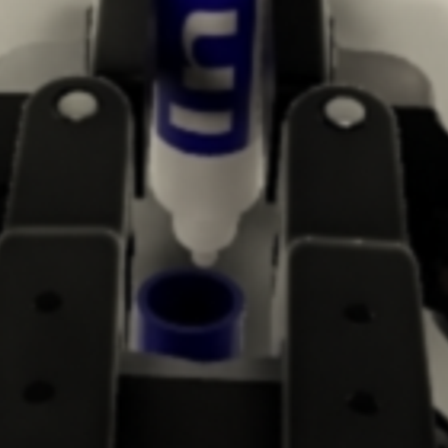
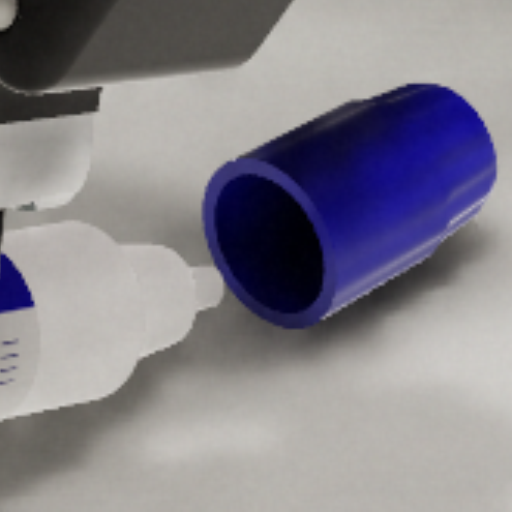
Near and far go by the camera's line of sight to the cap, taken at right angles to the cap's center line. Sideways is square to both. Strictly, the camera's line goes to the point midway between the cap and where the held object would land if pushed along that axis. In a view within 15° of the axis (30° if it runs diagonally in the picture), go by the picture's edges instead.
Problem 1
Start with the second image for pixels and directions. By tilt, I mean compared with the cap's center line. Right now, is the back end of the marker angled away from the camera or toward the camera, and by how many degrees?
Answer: Toward the camera, 10 degrees
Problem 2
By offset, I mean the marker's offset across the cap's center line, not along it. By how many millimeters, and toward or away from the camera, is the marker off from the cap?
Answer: 3.2 mm away from the camera.
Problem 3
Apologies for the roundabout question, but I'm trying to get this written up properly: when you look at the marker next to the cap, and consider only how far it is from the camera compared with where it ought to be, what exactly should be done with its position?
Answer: Move it closer to the camera
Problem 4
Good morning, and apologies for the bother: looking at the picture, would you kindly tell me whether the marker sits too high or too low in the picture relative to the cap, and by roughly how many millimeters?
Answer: Too low, by 0.8 mm
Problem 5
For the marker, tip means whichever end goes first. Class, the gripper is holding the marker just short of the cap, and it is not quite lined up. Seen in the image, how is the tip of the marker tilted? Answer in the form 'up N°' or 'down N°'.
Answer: down 13°
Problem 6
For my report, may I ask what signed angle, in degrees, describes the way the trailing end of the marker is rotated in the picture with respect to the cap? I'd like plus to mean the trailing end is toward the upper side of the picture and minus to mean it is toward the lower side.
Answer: +13°
